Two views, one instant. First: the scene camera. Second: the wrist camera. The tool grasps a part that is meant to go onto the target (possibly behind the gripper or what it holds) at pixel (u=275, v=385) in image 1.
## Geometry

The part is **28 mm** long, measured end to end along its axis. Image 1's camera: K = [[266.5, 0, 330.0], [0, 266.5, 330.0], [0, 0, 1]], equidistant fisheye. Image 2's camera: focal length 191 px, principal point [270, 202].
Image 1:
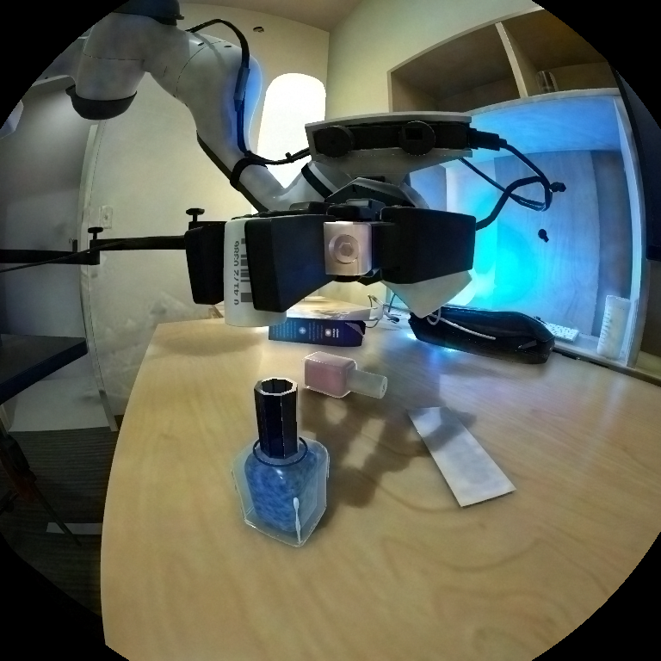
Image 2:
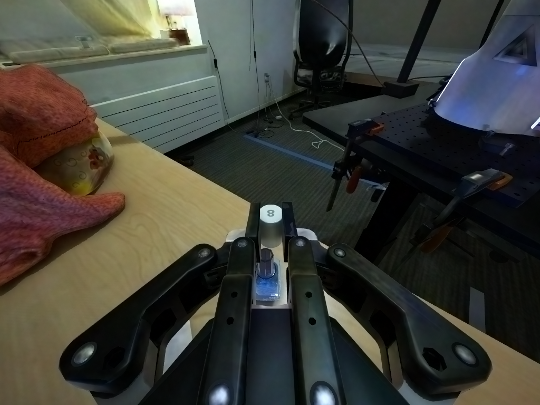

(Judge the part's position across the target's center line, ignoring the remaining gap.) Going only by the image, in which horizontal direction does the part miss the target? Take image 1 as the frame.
Leftward
